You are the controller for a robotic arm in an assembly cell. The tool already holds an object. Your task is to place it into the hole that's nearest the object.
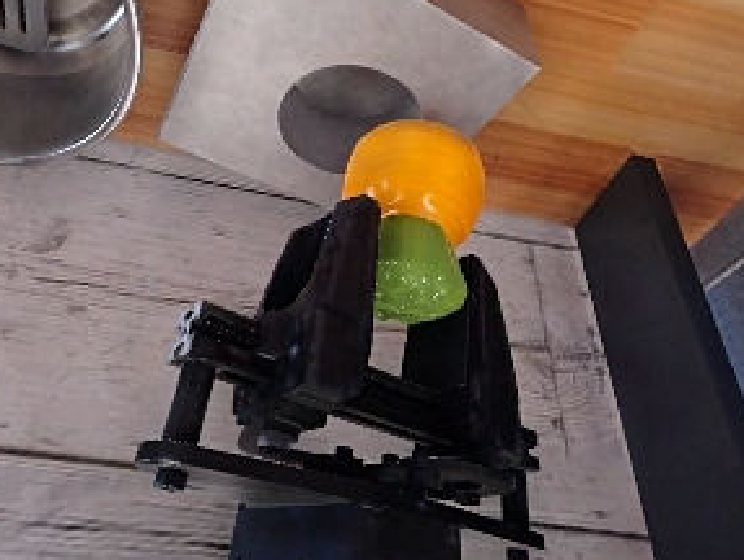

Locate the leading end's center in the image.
(415, 159)
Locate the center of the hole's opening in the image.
(349, 125)
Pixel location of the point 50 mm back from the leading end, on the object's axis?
(401, 314)
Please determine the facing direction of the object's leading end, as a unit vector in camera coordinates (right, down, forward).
[0.13, -0.80, 0.59]
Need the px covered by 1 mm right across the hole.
3.3
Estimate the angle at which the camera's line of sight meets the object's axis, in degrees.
49°
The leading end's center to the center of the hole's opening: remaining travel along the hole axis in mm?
9.5 mm
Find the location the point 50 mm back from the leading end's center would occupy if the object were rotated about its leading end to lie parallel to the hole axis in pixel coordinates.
(418, 306)
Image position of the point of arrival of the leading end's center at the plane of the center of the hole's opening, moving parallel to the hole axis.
(415, 137)
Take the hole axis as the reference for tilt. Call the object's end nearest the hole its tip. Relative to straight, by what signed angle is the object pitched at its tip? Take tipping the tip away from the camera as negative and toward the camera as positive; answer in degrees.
+5°
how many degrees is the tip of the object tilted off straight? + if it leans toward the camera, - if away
+5°
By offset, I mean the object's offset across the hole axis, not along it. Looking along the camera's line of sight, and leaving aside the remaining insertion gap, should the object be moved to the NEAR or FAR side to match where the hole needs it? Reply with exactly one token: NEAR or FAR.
NEAR
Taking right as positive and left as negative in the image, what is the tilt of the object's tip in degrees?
4°
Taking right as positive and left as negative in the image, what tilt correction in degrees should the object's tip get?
-4°
